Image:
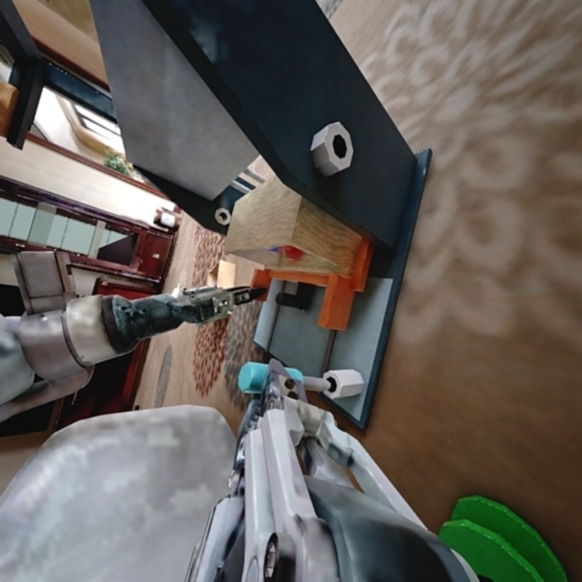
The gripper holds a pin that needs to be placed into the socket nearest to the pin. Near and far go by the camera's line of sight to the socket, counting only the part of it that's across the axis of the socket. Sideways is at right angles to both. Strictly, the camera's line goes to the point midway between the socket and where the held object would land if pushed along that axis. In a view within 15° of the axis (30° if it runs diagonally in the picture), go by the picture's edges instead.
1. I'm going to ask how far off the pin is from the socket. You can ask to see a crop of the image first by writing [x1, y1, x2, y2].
[260, 350, 360, 450]
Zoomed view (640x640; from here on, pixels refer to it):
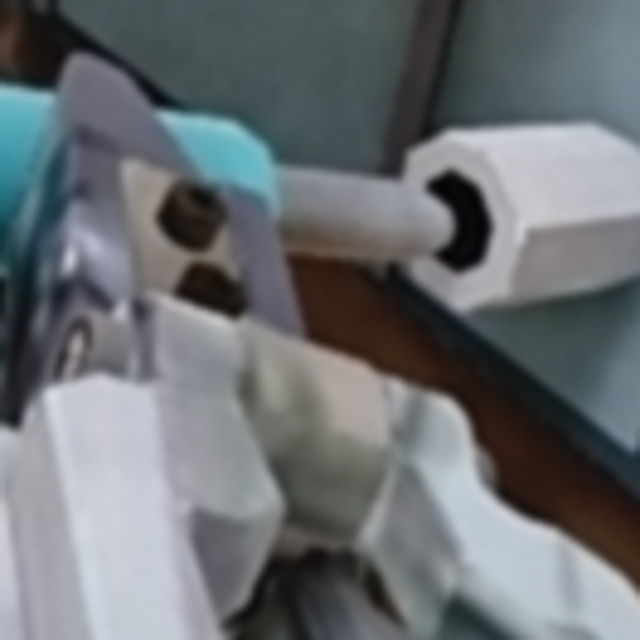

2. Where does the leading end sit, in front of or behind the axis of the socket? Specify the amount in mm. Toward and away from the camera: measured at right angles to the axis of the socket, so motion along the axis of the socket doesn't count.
In front, 1.7 mm

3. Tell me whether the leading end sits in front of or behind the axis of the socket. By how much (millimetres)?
In front, 1.7 mm

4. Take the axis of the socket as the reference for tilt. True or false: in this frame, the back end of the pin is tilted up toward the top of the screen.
True

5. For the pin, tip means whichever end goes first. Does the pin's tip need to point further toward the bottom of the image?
No

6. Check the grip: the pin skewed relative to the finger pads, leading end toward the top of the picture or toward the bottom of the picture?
Down

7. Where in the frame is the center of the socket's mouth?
x=454, y=220

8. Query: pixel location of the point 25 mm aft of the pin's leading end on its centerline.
x=317, y=212

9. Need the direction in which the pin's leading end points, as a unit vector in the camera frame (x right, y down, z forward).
[0.75, 0.34, 0.57]

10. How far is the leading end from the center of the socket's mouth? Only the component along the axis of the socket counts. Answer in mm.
5.2 mm

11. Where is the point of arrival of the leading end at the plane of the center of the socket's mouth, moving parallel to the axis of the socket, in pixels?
x=464, y=222
